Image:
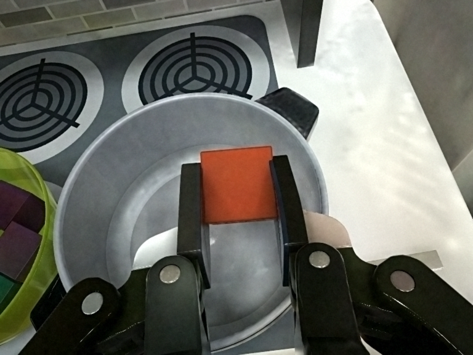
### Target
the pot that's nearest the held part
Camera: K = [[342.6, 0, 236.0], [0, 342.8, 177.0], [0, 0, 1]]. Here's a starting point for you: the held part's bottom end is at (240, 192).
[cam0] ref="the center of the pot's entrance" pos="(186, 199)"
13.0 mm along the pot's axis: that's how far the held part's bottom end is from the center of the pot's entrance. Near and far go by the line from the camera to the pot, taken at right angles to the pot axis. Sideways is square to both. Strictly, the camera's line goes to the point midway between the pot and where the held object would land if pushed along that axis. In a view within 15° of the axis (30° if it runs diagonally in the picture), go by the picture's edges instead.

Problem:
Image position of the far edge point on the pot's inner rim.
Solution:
(151, 105)
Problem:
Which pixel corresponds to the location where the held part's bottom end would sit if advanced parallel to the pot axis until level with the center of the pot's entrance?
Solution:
(243, 204)
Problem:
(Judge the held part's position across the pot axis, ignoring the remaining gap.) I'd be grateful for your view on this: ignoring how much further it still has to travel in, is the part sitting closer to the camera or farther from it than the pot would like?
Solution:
closer
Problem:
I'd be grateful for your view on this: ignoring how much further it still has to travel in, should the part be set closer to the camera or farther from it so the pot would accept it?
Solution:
farther
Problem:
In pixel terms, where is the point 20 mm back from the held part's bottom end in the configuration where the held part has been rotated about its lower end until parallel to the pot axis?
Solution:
(234, 168)
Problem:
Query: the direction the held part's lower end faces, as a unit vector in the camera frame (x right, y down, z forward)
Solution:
[0.04, 0.15, 0.99]
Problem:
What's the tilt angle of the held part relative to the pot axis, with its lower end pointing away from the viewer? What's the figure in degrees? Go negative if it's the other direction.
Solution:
18
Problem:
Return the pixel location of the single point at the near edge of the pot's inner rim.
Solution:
(237, 332)
